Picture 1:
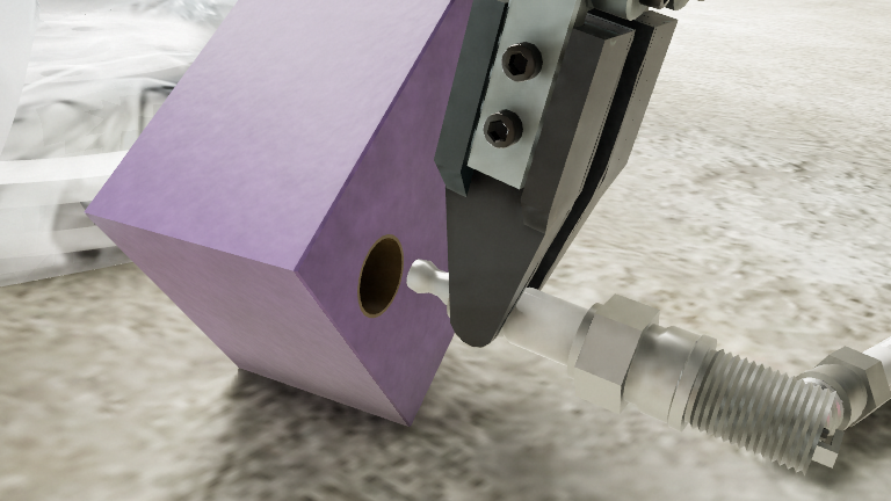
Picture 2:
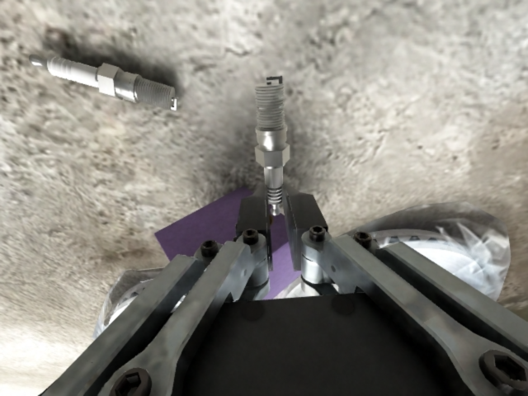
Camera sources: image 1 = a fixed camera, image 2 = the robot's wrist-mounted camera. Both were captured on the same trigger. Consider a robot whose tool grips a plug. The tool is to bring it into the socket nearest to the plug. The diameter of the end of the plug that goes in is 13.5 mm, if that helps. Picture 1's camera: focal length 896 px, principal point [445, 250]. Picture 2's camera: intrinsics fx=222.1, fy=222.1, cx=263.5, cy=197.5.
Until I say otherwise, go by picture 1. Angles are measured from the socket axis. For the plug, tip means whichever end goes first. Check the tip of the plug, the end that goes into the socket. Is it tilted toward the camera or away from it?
Toward the camera

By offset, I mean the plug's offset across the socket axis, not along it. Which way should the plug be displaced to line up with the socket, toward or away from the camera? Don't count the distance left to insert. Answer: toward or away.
away

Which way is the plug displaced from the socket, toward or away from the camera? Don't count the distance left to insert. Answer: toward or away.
toward

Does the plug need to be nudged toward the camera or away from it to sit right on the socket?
Away from it

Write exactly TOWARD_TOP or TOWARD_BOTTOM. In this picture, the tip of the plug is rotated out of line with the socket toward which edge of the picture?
TOWARD_TOP

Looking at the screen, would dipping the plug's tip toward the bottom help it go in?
Yes

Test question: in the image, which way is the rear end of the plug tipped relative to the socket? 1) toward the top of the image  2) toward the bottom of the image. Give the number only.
2

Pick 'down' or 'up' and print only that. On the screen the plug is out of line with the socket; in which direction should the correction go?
down

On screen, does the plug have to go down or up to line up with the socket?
Down

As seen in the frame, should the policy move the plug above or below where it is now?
Below
